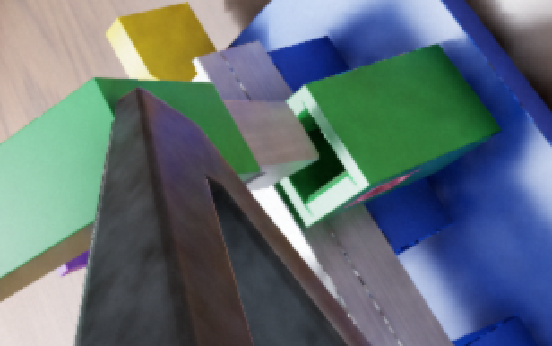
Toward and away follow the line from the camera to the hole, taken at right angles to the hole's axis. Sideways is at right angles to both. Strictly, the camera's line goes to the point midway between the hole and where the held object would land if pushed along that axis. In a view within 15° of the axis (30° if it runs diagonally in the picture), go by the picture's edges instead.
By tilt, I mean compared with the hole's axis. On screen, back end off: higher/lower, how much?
Higher, 5°

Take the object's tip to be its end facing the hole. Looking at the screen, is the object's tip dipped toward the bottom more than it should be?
Yes

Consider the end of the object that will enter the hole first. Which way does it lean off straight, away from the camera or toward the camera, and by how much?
Away from the camera, 26°

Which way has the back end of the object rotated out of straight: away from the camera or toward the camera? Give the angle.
Toward the camera, 26°

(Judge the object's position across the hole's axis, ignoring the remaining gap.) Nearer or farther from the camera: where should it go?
farther

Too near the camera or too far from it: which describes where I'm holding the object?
Too near the camera.

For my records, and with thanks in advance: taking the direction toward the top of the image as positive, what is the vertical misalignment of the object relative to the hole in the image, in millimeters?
+4 mm

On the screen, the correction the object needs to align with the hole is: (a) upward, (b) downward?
(b) downward

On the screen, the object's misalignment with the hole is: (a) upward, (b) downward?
(a) upward
